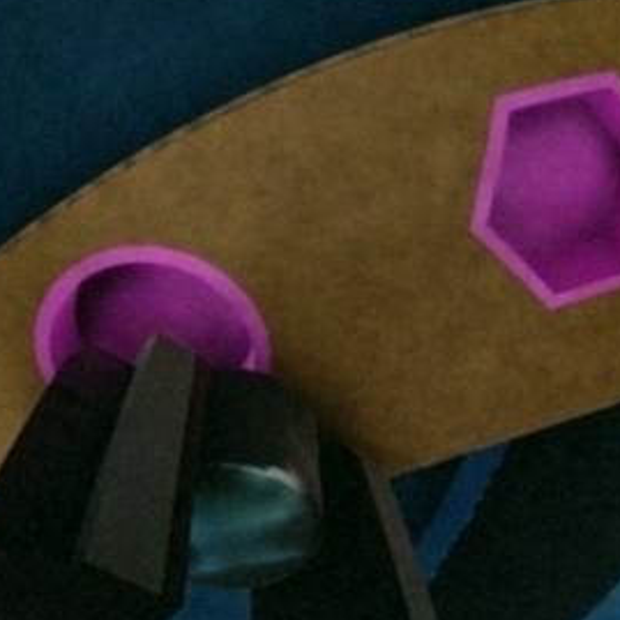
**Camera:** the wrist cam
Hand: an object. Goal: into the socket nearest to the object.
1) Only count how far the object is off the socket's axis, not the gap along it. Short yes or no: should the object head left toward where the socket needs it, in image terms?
Yes
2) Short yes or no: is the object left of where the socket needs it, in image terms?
No
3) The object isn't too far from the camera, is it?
Yes, it is.
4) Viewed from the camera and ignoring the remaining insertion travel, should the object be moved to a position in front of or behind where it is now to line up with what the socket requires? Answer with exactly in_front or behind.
in_front
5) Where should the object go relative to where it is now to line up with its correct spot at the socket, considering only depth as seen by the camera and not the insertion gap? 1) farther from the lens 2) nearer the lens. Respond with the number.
2
